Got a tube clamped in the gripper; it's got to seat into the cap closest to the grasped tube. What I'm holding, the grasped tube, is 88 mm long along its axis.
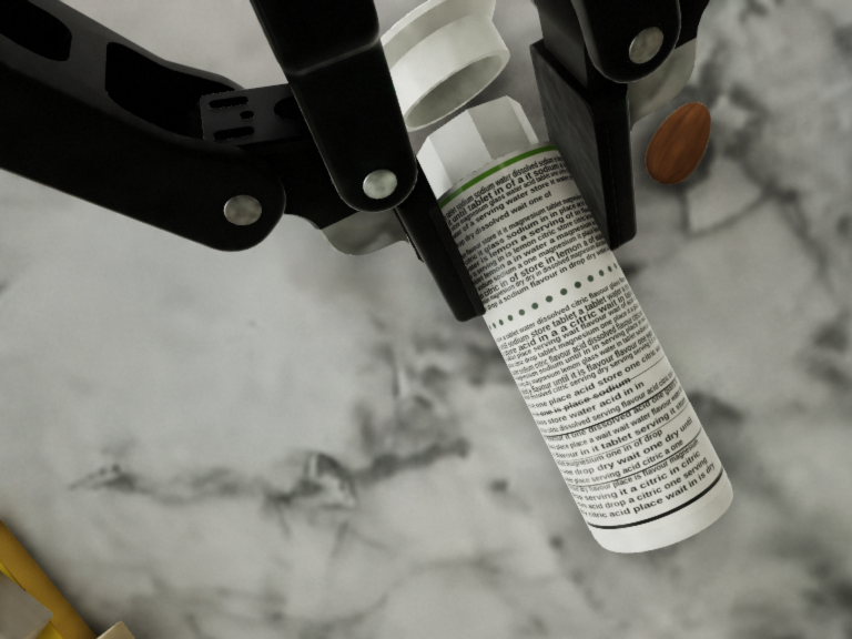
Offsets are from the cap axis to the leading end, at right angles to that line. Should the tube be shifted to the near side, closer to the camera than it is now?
No
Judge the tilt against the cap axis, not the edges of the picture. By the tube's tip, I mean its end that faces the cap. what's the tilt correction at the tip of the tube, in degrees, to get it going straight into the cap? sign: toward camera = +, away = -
+6°
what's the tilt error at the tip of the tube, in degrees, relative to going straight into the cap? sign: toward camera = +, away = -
-6°
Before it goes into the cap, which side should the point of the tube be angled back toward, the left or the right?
It should be angled back toward the left.
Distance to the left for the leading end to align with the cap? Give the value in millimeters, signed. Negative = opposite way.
-1.6
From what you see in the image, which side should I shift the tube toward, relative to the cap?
The right
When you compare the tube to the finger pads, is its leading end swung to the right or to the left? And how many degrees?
1° left
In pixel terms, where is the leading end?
[467, 129]
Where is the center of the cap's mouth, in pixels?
[454, 93]
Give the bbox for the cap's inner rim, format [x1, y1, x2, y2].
[406, 55, 502, 127]
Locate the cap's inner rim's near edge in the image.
[445, 79]
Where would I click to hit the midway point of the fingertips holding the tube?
[528, 254]
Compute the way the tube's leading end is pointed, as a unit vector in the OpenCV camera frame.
[-0.44, -0.90, 0.05]
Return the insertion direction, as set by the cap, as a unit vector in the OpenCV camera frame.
[-0.53, -0.85, -0.03]
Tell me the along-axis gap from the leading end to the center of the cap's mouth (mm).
10.0
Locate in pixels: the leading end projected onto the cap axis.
[477, 132]
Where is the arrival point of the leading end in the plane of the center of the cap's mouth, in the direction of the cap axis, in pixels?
[442, 88]
